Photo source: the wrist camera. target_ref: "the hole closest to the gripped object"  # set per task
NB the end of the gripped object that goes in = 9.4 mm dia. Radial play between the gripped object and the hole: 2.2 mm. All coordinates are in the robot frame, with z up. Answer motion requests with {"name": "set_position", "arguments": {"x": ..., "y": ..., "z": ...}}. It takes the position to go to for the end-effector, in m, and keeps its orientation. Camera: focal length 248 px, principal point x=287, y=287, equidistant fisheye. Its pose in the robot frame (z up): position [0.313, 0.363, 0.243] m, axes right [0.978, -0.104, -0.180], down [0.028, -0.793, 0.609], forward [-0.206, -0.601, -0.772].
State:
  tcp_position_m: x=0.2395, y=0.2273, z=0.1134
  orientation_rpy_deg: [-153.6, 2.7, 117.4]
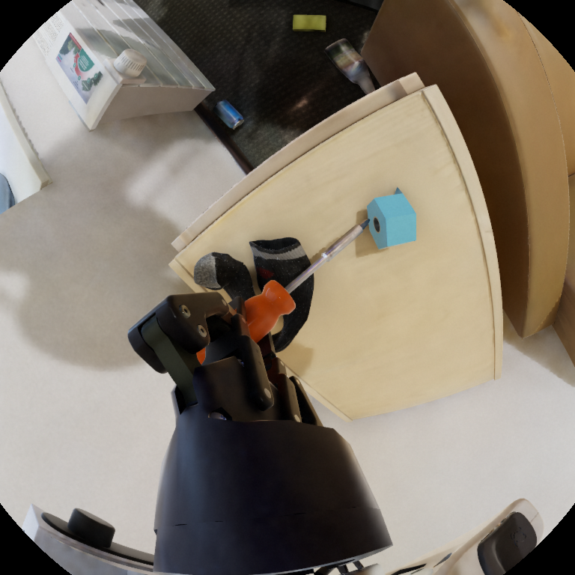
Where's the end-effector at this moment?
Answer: x=0.2395, y=0.2273, z=0.1134
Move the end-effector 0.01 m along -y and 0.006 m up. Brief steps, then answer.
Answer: Now at x=0.2395, y=0.2273, z=0.1134
Move by x=0.0000, y=-0.0100, z=0.0060
x: 0.2395 + 0.0000 = 0.2395
y: 0.2273 - 0.0100 = 0.2173
z: 0.1134 + 0.0060 = 0.1194
Answer: {"name": "set_position", "arguments": {"x": 0.2395, "y": 0.2173, "z": 0.1194}}
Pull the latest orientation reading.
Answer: [-153.6, 2.7, 117.4]
